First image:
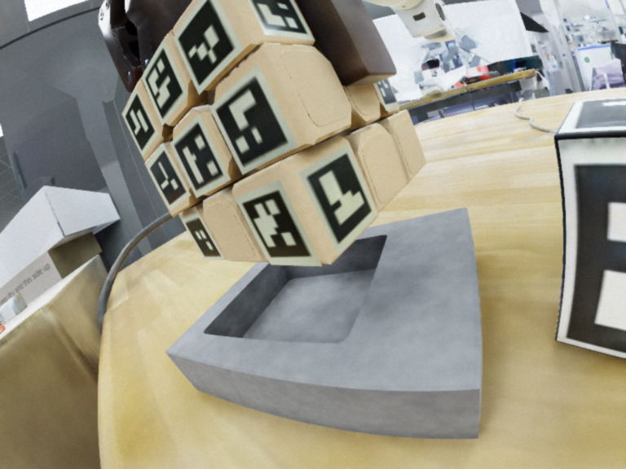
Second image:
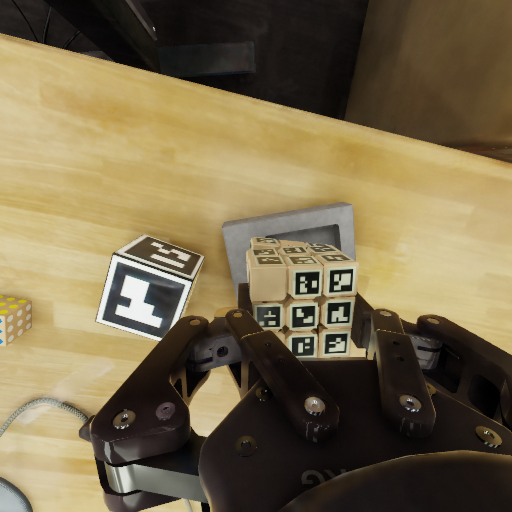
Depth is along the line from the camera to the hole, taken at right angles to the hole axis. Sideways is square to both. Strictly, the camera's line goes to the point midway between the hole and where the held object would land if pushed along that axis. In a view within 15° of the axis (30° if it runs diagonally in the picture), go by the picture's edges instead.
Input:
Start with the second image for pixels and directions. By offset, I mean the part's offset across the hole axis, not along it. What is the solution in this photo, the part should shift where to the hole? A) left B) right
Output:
B

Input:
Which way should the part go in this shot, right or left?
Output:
It should go right.

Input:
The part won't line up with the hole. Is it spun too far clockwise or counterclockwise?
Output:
It's spun 15° too far clockwise.

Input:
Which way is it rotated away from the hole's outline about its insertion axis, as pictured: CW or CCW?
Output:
CW
